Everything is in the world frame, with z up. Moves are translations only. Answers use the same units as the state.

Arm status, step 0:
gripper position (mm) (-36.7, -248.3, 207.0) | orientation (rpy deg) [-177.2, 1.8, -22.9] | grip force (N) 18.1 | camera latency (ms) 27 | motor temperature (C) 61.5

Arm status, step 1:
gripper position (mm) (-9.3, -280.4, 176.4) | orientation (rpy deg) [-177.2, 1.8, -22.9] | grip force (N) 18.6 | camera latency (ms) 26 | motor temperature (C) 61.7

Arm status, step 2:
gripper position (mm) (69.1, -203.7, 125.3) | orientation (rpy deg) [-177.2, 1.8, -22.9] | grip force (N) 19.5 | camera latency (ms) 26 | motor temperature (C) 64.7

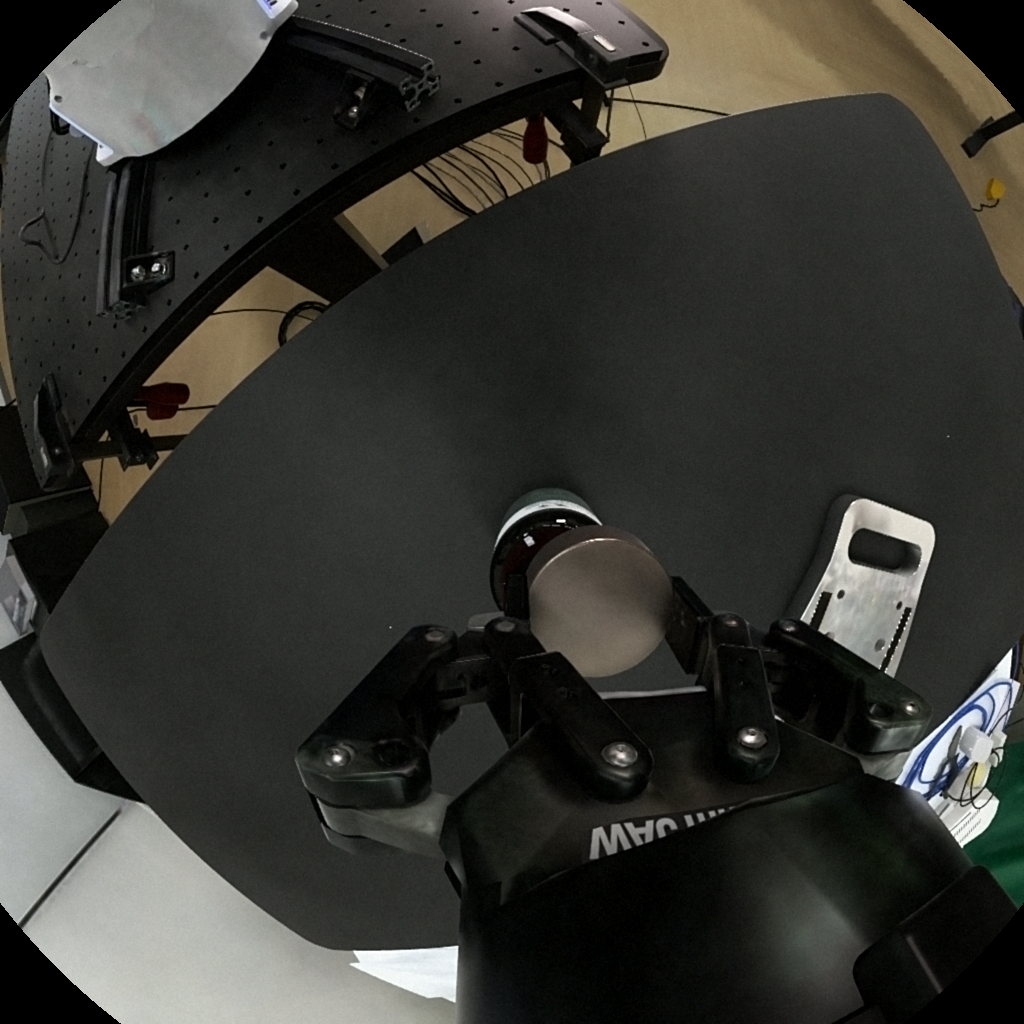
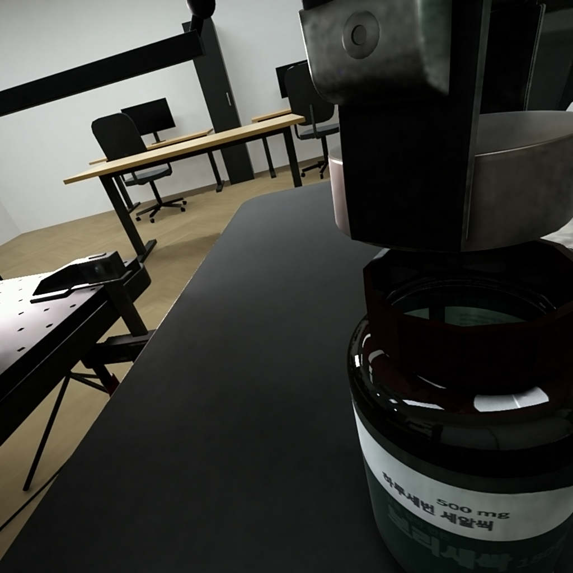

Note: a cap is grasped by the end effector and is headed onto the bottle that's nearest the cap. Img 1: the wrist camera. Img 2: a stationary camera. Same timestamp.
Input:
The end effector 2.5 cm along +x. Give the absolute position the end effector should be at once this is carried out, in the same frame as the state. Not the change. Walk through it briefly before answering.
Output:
Now at (69.1, -203.7, 125.3)
Move by (25.0, 0.0, 0.0)
x: 69.1 + 25.0 = 94.1
y: -203.7 + 0.0 = -203.7
z: 125.3 + 0.0 = 125.3
Answer: (94.1, -203.7, 125.3)
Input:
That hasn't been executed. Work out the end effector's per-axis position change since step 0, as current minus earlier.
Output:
(105.8, 44.6, -81.7)
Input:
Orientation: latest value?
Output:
[-177.2, 1.8, -22.9]
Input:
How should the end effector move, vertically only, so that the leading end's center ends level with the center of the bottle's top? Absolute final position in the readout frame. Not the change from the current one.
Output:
(69.1, -203.7, 114.2)
